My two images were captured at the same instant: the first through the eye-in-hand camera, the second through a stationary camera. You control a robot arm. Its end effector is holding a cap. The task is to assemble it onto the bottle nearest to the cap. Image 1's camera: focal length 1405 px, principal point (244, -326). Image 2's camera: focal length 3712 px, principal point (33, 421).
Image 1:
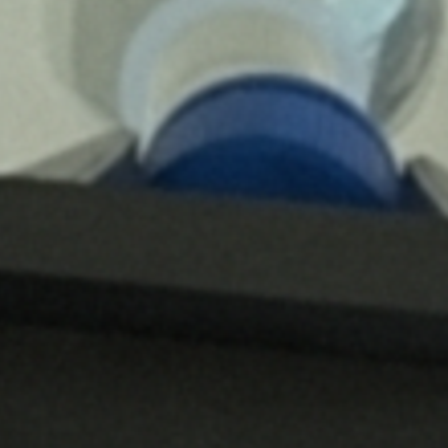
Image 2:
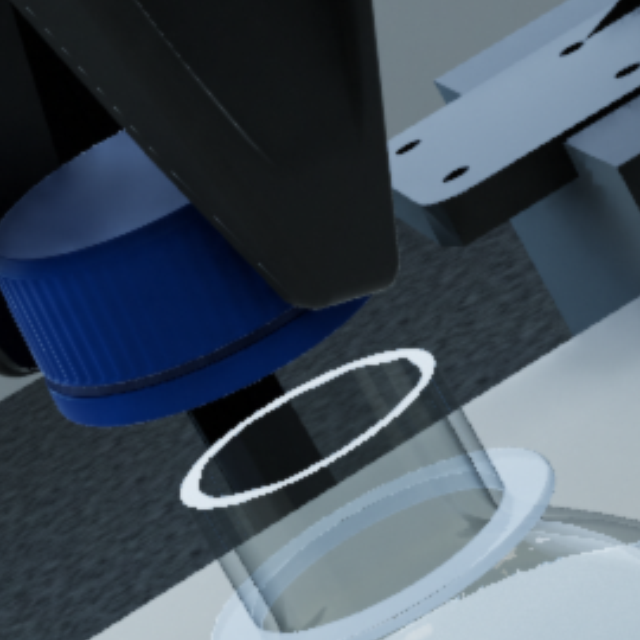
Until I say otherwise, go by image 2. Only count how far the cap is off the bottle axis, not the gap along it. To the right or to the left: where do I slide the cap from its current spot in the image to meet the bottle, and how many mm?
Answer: To the right, 1.9 mm

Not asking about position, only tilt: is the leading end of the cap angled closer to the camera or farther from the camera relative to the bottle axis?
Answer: Farther

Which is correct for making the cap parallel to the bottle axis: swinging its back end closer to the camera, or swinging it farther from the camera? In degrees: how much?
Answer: 5° farther

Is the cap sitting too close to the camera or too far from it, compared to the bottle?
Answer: Too far

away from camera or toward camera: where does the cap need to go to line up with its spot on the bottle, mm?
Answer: toward camera, 2.2 mm

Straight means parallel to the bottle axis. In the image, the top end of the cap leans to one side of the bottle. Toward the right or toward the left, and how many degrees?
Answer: Toward the right, 3°
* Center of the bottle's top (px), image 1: (244, 144)
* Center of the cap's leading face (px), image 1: (270, 196)
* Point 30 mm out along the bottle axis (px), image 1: (246, 303)
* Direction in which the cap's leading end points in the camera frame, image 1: [0.09, -0.17, 0.98]
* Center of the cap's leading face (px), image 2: (223, 329)
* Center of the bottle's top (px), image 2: (306, 427)
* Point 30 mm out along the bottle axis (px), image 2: (128, 117)
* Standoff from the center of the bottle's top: 10.2 mm
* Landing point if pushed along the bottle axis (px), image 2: (282, 432)
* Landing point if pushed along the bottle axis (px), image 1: (268, 149)
